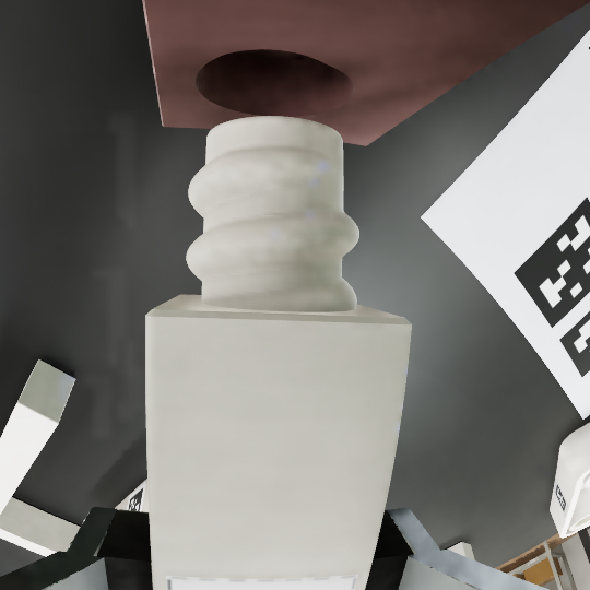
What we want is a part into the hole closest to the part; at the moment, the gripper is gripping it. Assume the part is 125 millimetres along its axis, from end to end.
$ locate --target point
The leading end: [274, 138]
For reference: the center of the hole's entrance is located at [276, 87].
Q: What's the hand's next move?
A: Move the part 3 mm away from the camera. Then push it straight in.
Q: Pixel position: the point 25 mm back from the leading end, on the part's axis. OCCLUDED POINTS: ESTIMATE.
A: [270, 303]
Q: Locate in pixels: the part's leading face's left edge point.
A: [207, 137]
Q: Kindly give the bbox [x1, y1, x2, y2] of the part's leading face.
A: [206, 114, 342, 156]
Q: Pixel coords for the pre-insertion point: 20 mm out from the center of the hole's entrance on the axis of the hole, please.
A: [274, 204]
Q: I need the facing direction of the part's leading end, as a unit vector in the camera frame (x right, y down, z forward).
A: [0.03, -0.99, -0.13]
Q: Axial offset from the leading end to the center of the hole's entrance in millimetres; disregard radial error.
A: 10 mm
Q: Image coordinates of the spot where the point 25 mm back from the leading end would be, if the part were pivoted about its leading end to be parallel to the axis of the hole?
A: [269, 303]
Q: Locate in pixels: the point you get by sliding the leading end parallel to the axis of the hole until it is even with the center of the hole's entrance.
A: [275, 80]
